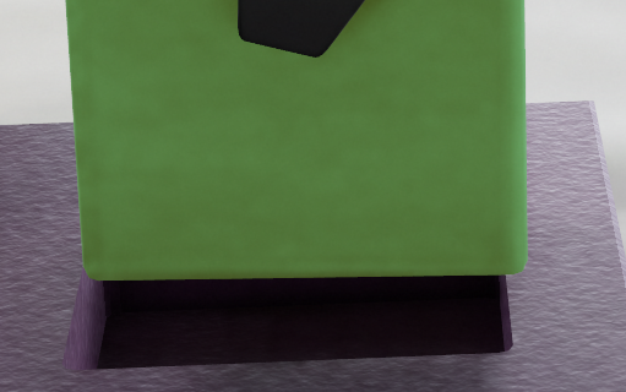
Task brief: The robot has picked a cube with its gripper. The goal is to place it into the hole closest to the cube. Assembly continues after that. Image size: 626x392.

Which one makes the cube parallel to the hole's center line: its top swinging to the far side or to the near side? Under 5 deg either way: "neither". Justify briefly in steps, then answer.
If it were straight, the cube would be seen about 68° from end-on
It's seen about 68° from end-on
Its top leans 68 - 68 = 0°
Answer: neither

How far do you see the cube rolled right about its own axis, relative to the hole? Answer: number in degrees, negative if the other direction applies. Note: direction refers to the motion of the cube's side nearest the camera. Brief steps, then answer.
Across its lower end, its midline runs from (108, 204) to (522, 198)
Matched to the hole, that would run from (108, 206) to (522, 195)
So it's rolled about 2° left
Answer: -2

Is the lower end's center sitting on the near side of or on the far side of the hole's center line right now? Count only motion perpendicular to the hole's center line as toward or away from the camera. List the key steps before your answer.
Lower end at (315, 201), hole at (292, 270)
Gap along the axis ≈ 9.9 mm
Pushed straight in, it lands at (318, 264)
Its miss has a component of 4.0 px to the far side
Scale that way ≈ 2.77 px/mm
Offset = 4.0 / 2.77 = 1.4 mm
Answer: Far side
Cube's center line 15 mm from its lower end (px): (311, 102)
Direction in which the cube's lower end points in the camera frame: [0.03, 0.94, 0.35]
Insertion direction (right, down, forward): [0.04, 0.93, 0.36]
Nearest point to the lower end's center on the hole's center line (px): (288, 206)
